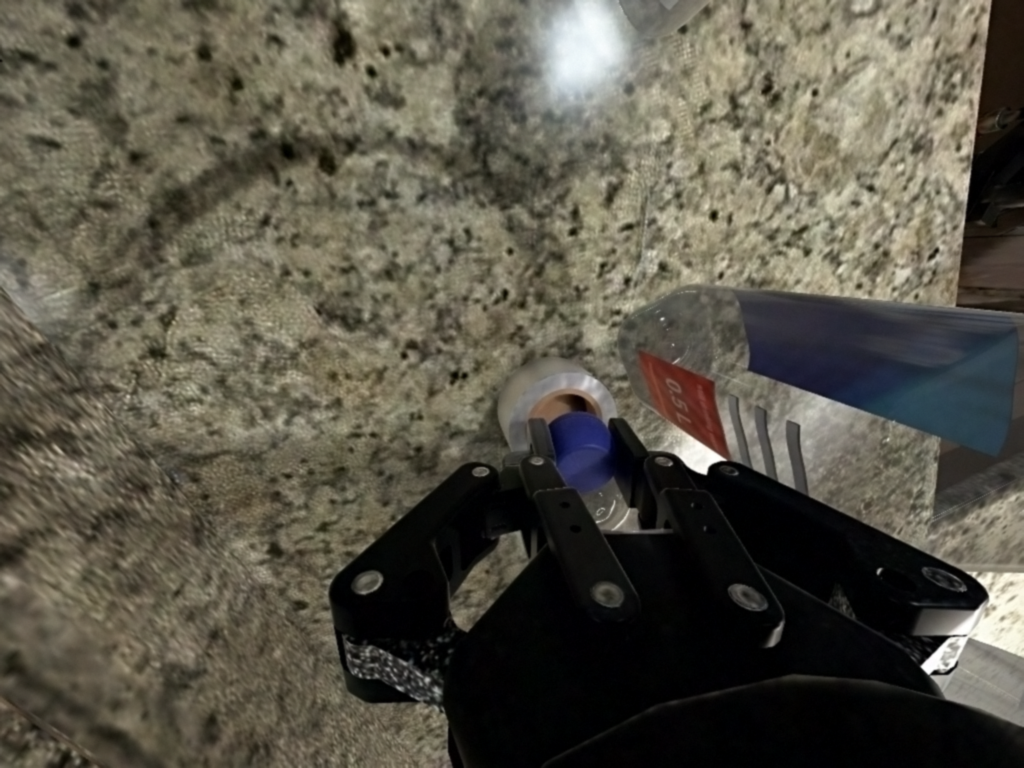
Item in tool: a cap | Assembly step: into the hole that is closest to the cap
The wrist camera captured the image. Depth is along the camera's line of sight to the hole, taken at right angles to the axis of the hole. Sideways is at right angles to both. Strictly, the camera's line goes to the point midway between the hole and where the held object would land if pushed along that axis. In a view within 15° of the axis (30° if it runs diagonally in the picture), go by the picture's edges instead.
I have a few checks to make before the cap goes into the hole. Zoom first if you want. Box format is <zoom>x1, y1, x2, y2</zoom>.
<zoom>480, 350, 630, 500</zoom>
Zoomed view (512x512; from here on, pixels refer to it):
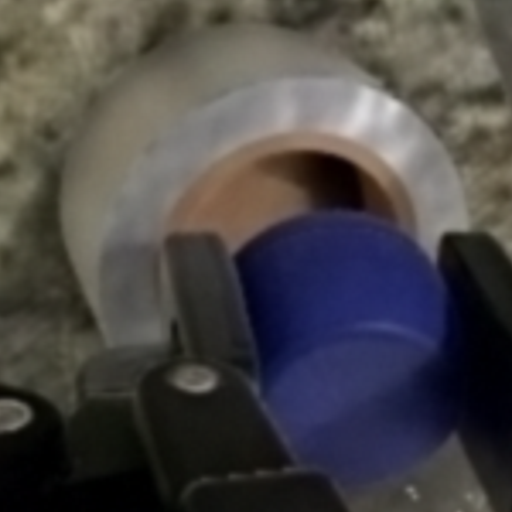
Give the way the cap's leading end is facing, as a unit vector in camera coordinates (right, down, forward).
[-0.04, -0.50, 0.87]
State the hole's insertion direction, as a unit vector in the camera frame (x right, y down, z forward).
[-0.21, -0.31, 0.93]
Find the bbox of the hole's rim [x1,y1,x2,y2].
[172, 149, 400, 369]
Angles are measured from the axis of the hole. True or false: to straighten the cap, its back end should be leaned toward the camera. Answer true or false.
true
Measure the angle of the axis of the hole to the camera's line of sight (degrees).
32 degrees
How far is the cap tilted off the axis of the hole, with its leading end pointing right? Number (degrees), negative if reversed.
15
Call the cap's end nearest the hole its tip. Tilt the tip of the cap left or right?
Left
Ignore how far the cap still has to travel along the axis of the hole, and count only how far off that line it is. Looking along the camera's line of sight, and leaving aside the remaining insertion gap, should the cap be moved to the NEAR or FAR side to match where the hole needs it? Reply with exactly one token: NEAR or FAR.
FAR
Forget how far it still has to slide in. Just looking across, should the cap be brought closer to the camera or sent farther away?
farther away
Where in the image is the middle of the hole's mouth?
(288, 263)
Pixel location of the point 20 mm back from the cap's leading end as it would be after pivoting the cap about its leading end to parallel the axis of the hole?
(383, 372)
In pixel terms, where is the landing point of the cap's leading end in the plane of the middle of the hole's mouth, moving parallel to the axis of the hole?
(284, 251)
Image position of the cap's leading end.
(321, 297)
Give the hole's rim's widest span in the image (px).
241 px
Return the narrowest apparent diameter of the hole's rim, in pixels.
206 px
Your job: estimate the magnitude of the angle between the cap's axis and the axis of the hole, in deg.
15 degrees
